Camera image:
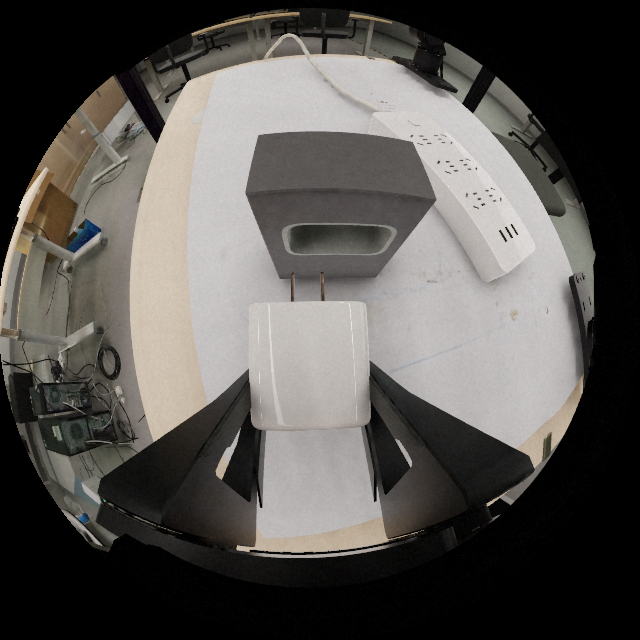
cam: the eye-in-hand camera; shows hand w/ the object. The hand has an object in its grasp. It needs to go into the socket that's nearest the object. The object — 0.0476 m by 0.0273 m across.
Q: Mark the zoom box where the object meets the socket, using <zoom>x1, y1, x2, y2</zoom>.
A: <zoom>120, 150, 410, 440</zoom>
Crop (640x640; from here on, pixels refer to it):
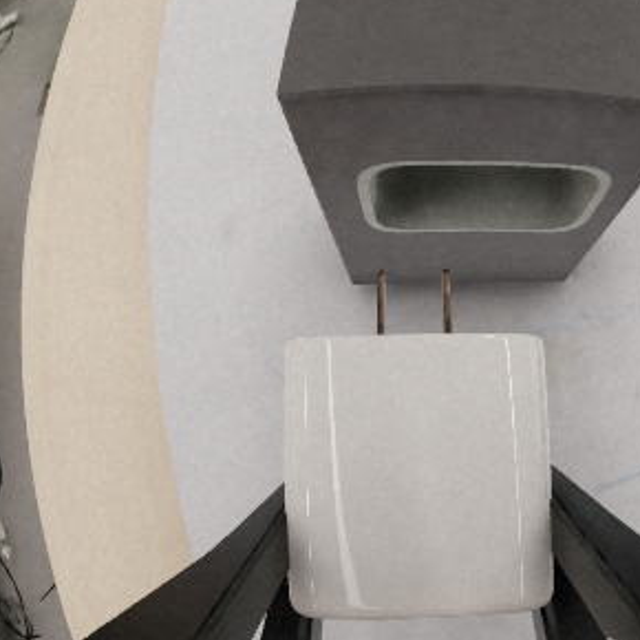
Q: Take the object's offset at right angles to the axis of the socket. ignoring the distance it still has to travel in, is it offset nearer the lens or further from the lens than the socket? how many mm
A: nearer the lens, 4 mm
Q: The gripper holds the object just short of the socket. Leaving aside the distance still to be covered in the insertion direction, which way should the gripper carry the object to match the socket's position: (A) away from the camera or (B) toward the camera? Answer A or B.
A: A
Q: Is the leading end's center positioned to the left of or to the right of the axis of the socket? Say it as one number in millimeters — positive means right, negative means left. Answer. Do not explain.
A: -15
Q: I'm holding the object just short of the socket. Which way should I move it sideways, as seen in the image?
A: Right.
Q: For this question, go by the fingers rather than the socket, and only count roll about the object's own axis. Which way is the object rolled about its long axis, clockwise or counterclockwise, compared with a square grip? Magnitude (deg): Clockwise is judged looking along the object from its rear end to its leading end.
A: clockwise, 1.2°
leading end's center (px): [413, 270]
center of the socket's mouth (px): [483, 200]
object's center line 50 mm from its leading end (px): [419, 523]
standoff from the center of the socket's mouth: 18 mm
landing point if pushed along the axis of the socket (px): [412, 195]
